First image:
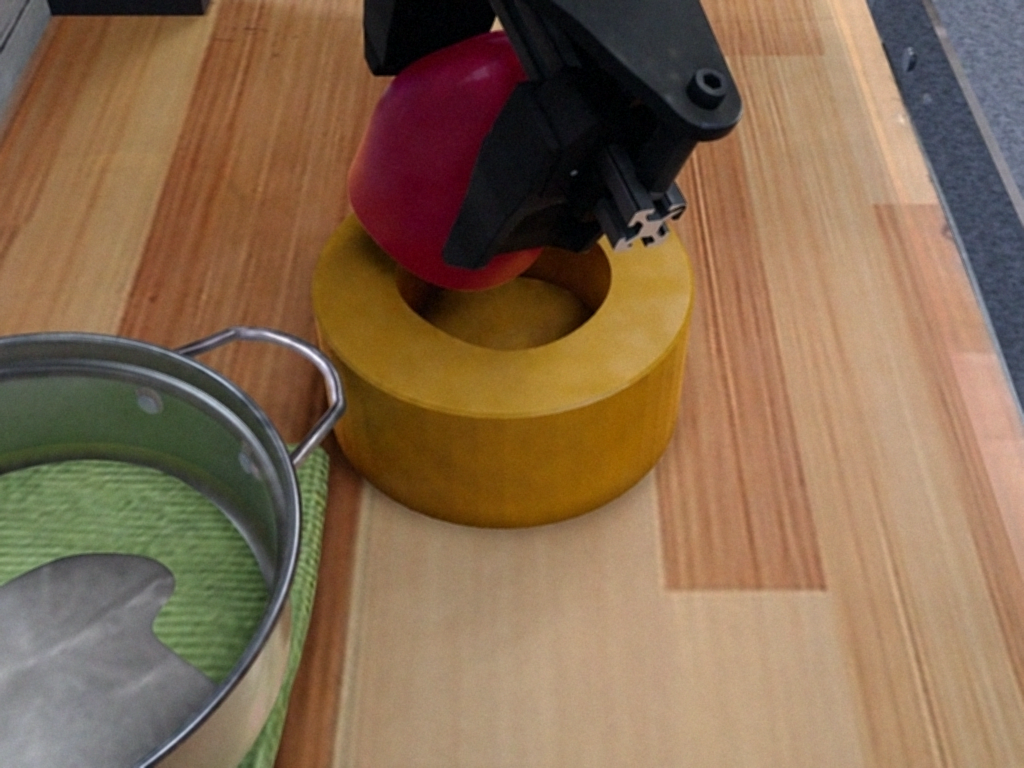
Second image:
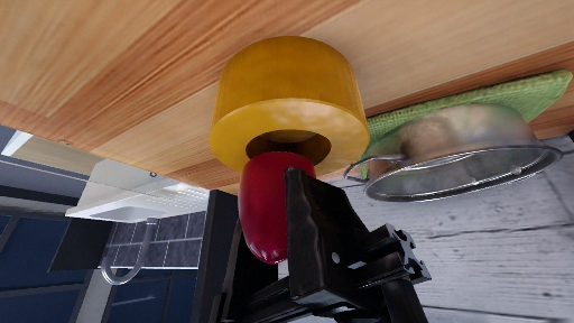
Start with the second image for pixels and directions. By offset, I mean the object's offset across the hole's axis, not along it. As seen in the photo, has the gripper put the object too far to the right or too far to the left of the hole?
It has put it too far to the left.
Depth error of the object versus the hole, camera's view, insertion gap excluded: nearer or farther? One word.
farther
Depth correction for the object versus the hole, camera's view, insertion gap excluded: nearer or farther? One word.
nearer
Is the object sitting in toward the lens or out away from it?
out
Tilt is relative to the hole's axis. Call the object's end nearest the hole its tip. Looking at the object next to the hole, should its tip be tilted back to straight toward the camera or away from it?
Its tip should be tilted back toward the camera.
